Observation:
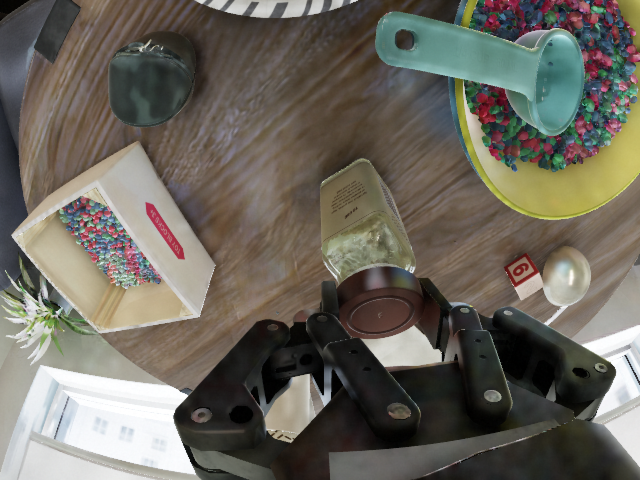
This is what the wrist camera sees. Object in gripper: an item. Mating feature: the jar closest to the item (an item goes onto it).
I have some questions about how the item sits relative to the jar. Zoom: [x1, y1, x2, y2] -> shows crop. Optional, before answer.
[290, 210, 440, 360]
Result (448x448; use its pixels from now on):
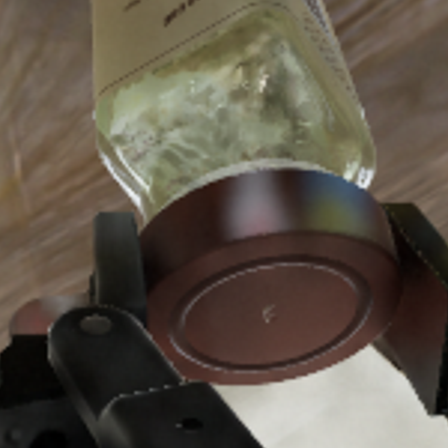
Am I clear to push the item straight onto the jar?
Not yet. Swing the item's back end 5° towards the camera, pivoting on its leading end. Then guide it straight on.
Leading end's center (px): (260, 257)
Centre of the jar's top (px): (258, 241)
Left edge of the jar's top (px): (148, 262)
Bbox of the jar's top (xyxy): [146, 159, 367, 311]
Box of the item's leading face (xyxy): [129, 167, 388, 330]
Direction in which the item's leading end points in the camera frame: [-0.03, -0.68, 0.73]
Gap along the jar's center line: 3.8 mm
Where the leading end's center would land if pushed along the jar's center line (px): (257, 241)
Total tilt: 5°
